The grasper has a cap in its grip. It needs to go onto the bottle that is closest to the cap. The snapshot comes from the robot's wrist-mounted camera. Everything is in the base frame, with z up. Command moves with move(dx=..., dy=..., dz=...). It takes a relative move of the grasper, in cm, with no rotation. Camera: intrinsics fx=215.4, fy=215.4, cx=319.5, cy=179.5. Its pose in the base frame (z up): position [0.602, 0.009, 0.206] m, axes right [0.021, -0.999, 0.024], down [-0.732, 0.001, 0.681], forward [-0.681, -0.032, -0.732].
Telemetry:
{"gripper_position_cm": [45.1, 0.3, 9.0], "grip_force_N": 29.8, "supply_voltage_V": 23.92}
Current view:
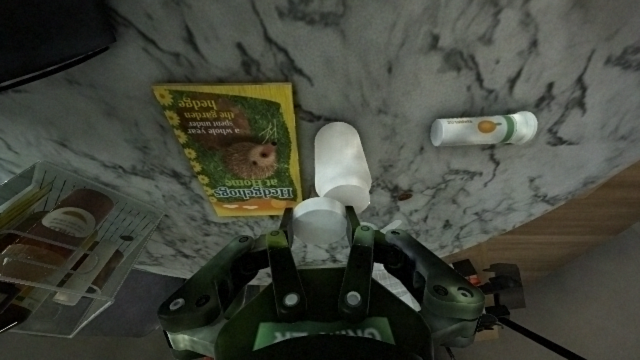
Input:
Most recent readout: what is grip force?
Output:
29.8 N
